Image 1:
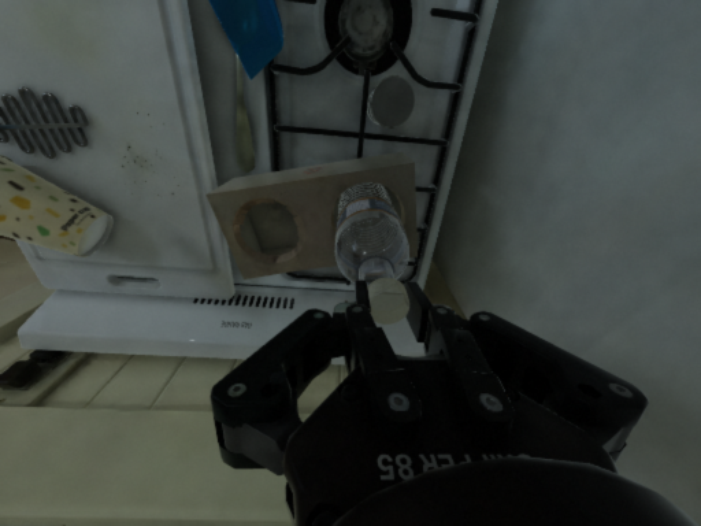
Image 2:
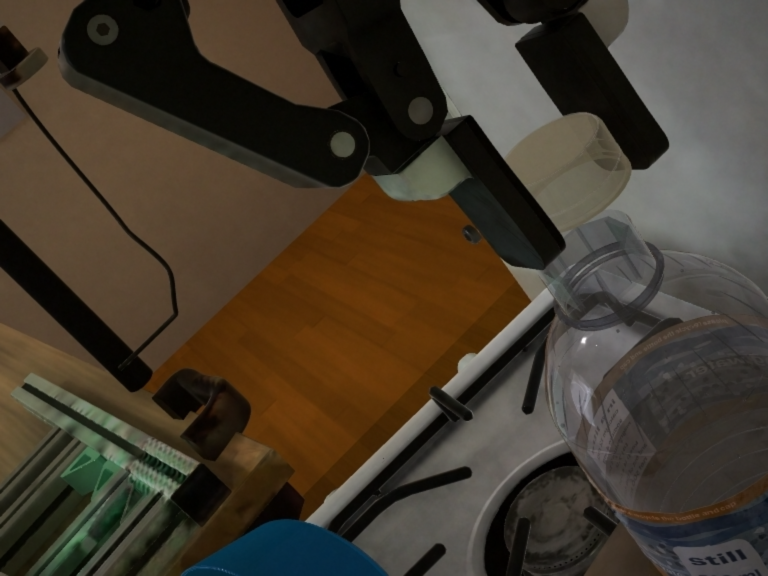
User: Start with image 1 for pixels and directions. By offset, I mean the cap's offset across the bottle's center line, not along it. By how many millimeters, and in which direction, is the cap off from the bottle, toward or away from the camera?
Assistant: 3.0 mm away from the camera
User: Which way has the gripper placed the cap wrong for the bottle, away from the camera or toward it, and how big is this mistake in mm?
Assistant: Away from the camera, 3.0 mm.
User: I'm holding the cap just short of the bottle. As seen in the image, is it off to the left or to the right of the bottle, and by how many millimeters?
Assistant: To the right, 3.7 mm
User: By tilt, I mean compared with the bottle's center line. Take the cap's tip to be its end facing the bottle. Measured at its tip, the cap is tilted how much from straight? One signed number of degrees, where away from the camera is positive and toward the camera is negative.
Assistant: +2°
